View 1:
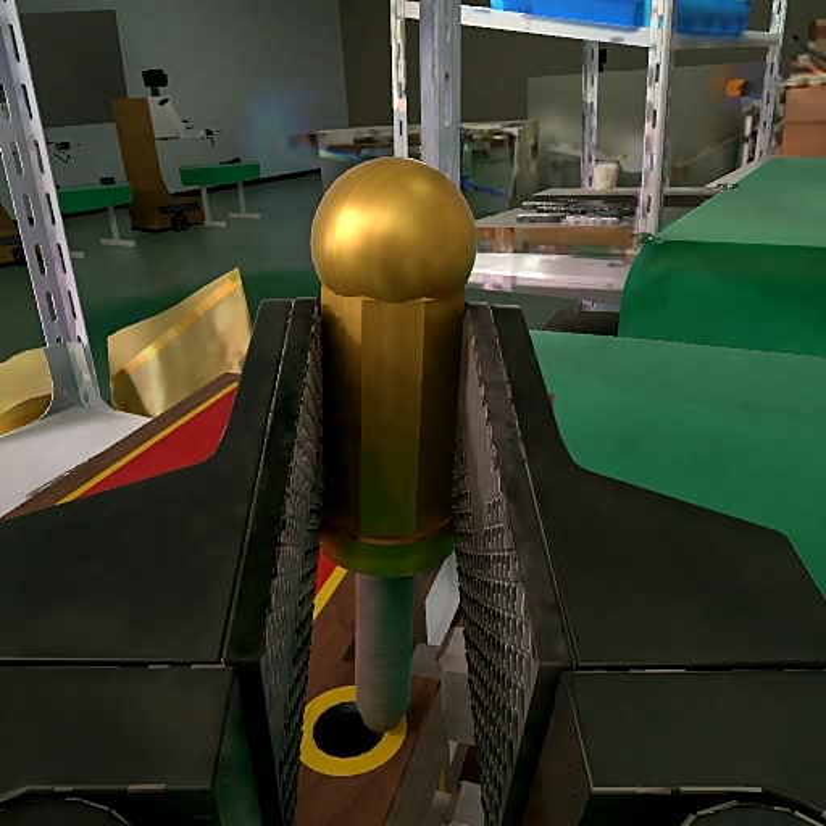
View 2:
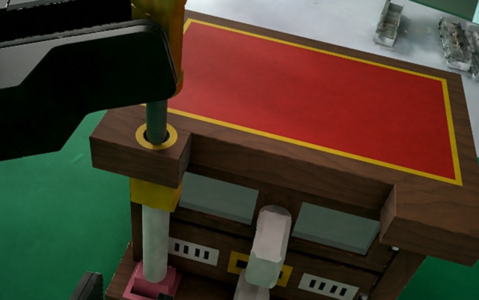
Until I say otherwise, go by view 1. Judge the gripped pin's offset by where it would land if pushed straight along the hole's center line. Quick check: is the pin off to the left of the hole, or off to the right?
It's off to the right.

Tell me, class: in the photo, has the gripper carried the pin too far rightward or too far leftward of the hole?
It has carried it too far rightward.

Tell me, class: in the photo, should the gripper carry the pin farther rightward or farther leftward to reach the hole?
It should carry it farther leftward.

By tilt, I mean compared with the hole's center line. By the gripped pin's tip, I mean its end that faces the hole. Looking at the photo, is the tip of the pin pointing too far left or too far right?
It's pointing too far left.
